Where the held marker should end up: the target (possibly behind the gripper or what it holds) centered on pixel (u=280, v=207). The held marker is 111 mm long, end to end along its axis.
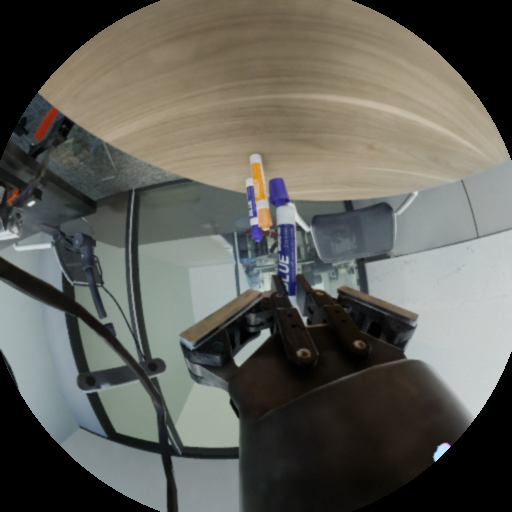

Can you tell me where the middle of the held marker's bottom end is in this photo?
(285, 208)
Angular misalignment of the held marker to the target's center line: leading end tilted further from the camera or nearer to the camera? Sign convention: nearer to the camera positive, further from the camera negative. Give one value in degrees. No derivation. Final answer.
-1.6
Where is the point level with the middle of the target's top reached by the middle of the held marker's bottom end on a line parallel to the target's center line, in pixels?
(285, 206)
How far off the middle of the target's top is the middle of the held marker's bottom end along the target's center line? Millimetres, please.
2 mm
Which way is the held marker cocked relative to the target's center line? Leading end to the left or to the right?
right
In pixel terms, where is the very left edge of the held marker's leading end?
(276, 209)
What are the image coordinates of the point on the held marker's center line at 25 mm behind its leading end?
(286, 234)
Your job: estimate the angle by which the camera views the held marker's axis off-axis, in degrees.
68.4 deg
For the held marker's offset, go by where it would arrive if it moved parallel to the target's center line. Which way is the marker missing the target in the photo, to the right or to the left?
It's missing it to the right.
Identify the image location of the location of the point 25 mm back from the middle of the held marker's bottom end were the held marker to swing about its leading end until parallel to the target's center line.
(289, 234)
